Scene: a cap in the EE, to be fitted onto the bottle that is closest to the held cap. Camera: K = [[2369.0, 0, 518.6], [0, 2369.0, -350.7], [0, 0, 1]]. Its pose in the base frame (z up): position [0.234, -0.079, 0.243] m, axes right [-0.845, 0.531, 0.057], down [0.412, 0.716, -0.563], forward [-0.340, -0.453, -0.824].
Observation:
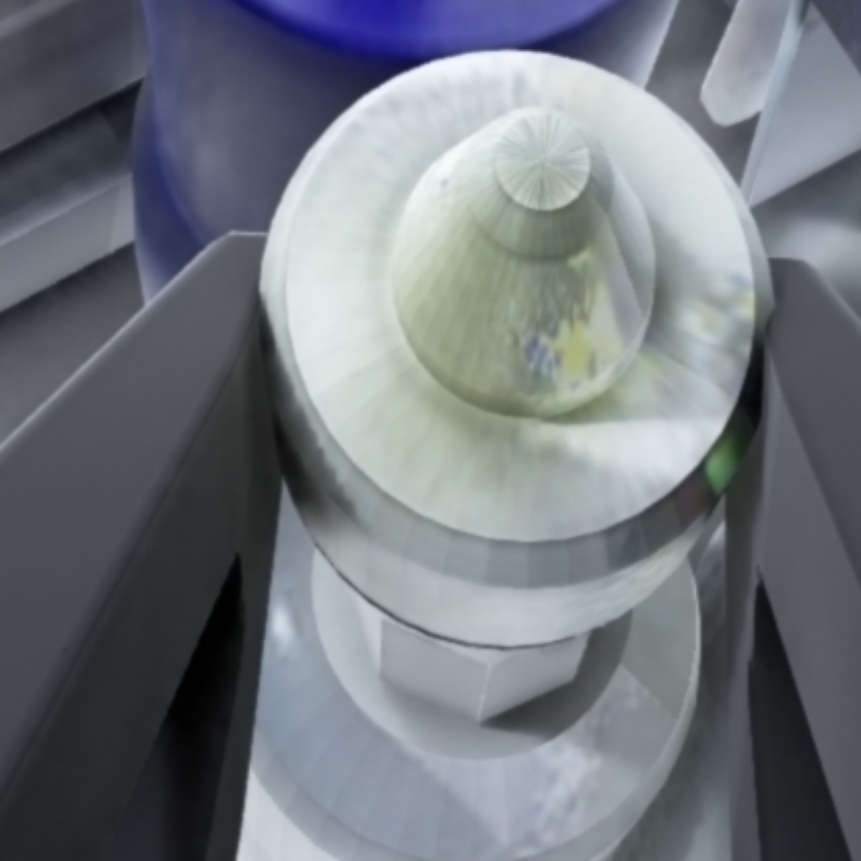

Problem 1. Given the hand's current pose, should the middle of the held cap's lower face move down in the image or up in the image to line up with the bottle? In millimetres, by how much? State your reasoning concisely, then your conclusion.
Bottom at (497, 409), bottle at (487, 509)
Gap along the axis ≈ 33.1 mm
Pushed straight on, it lands at (470, 570)
Its miss has a component of 61.2 px down in the image
Scale that way ≈ 16.79 px/mm
Offset = 61.2 / 16.79 = 3.6 mm
=> Up, 3.6 mm
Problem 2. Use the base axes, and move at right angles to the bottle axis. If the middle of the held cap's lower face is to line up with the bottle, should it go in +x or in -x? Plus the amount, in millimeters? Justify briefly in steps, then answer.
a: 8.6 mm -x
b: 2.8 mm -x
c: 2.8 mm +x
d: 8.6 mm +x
Move right ≈ 1.0 mm, along [-0.85, 0.53, 0.00]
Move down in the image ≈ -3.6 mm, along [0.53, 0.85, 0.00]
x: 1.0 × -0.85 + -3.6 × 0.53 = -2.8 mm
=> b
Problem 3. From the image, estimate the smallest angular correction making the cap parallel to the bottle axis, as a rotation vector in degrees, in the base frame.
[2, -3, 0]
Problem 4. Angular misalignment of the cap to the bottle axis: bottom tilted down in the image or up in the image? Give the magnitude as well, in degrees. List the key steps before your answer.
Bottom at (497, 409)
30 mm back along its center line: (514, 224)
If it were straight, that would be at (534, 181)
The difference has a component of 42.6 px down in the image
At about 24.41 px/mm, that's 42.6 / 24.41 = 1.7 mm
Its rear end leans asin(1.7 / 30) = 3° that way, so its bottom points up in the image
=> Up, 3°
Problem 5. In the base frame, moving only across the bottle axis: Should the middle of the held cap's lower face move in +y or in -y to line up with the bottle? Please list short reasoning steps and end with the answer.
Move right ≈ 1.0 mm, along [-0.85, 0.53, 0.00]
Move down in the image ≈ -3.6 mm, along [0.53, 0.85, 0.00]
y: 1.0 × 0.53 + -3.6 × 0.85 = -2.5 mm
=> -y
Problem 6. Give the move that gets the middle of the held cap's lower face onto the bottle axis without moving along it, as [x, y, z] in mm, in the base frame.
[-2.8, -2.6, 0.0]
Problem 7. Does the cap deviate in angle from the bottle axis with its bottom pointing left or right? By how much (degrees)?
Right, 1°
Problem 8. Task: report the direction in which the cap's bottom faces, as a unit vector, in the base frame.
[-0.05, -0.04, -1.00]
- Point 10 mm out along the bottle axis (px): (495, 464)
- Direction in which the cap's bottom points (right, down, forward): [-0.03, 0.51, 0.86]
